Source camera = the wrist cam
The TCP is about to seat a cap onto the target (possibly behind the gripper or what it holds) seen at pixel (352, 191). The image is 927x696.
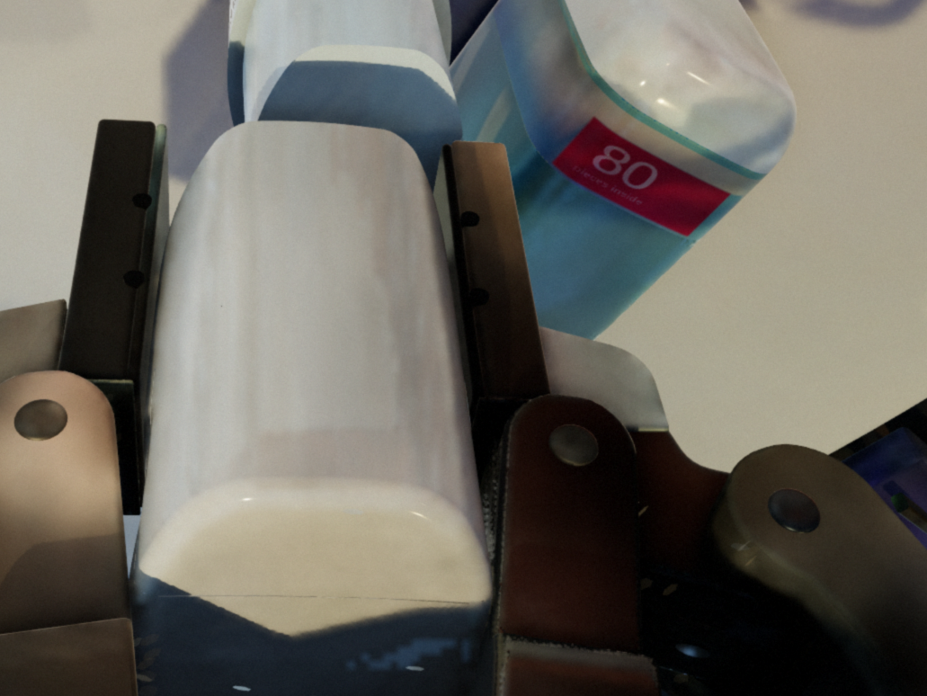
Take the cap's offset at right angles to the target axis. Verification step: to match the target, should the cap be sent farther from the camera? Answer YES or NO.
YES

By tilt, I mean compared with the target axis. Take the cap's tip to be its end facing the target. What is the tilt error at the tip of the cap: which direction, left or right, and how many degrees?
Right, 2°

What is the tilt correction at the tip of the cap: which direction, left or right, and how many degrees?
Left, 2°
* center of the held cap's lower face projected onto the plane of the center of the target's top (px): [296, 191]
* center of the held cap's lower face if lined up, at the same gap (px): [363, 293]

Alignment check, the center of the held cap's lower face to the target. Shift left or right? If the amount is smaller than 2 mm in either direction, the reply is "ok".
right

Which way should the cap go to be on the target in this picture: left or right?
right
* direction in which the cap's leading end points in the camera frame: [-0.05, -0.67, 0.74]

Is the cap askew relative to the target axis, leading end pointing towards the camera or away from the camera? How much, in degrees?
0°
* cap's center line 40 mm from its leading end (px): [305, 618]
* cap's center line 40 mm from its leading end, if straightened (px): [319, 618]
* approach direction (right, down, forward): [-0.07, -0.67, 0.74]
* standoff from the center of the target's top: 17.9 mm
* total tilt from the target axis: 2°
